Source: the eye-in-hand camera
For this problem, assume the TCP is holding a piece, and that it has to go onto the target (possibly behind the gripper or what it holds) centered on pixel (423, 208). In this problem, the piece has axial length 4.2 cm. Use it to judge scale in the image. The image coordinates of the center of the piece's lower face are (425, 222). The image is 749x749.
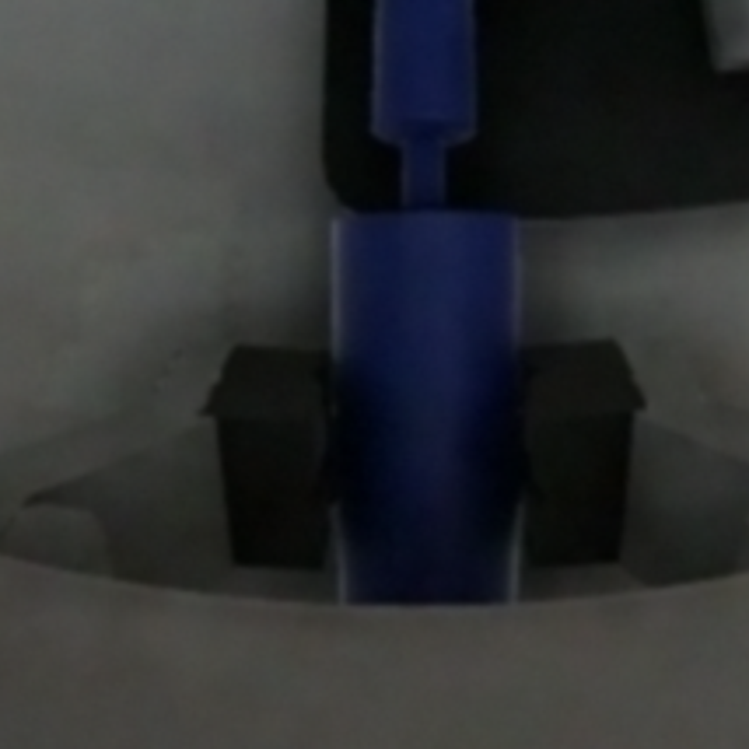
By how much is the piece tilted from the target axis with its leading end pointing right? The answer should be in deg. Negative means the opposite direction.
0

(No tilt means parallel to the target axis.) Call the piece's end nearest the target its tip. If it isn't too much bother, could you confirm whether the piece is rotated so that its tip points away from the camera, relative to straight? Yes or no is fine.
No

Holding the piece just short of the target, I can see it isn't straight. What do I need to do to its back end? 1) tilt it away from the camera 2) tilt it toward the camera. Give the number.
2

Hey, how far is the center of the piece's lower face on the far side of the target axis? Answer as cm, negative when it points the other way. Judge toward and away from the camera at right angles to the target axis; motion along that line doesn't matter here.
-0.02

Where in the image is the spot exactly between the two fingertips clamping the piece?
(426, 398)

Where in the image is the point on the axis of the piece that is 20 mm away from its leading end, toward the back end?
(427, 411)

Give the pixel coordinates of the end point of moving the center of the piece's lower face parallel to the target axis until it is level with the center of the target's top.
(425, 208)
